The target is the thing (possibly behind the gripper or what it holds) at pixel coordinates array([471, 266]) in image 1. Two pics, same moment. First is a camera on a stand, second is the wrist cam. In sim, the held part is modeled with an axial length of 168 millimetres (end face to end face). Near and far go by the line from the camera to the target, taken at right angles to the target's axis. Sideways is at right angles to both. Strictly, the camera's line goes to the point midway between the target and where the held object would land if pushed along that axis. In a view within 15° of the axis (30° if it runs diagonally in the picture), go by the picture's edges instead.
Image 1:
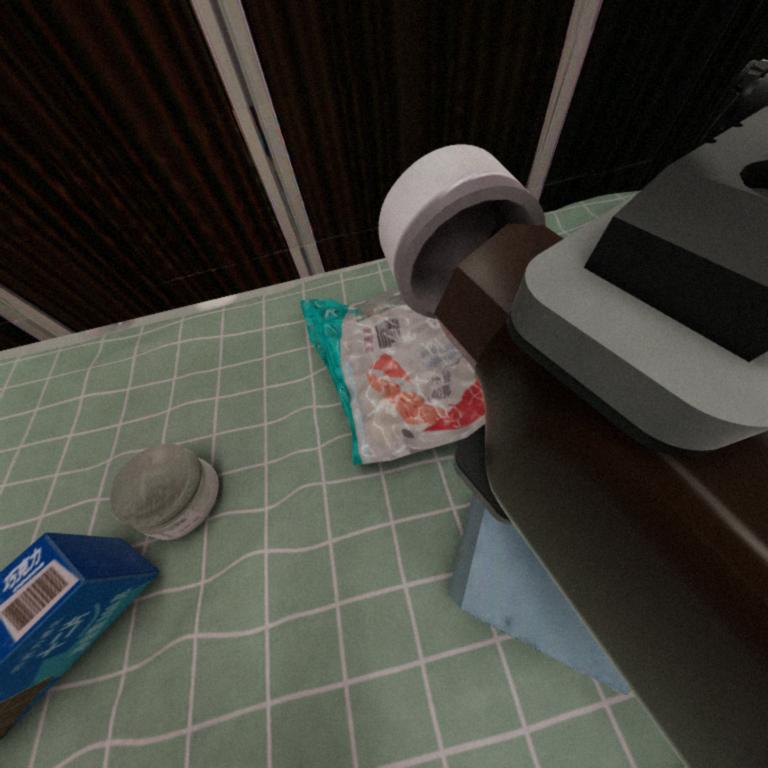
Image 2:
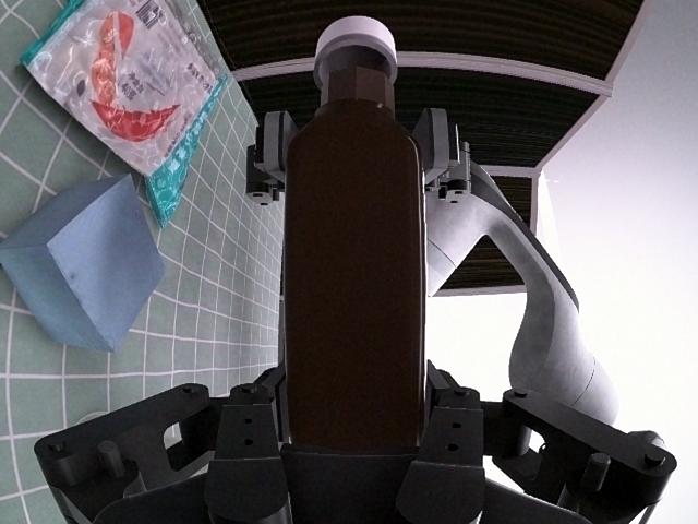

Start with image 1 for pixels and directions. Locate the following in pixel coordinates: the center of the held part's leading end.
[489, 286]
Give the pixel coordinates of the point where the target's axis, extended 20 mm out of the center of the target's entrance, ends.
[509, 323]
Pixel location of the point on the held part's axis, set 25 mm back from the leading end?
[572, 362]
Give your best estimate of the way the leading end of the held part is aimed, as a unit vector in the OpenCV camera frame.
[-0.48, -0.74, 0.47]
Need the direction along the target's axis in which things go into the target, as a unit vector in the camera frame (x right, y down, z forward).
[-0.25, -0.82, 0.51]
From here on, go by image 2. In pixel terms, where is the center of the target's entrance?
[355, 72]
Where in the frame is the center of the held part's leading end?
[357, 86]
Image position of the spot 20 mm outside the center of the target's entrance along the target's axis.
[355, 103]
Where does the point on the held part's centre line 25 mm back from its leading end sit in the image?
[357, 137]
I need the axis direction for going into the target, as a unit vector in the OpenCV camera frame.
[0.00, -0.97, 0.25]
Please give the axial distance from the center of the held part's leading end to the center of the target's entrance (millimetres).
9
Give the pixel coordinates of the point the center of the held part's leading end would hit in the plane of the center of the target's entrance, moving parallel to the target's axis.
[357, 73]
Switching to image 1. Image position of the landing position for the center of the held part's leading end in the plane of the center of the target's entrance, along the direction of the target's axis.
[474, 263]
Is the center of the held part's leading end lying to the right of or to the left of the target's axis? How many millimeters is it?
1 mm right
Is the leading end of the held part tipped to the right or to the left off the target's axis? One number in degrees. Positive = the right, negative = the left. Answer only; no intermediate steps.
-11
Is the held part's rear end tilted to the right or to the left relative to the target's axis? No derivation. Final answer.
Right
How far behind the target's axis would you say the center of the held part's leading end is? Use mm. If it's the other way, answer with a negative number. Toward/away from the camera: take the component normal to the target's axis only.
0
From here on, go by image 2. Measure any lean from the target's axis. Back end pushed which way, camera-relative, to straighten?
Toward the camera.
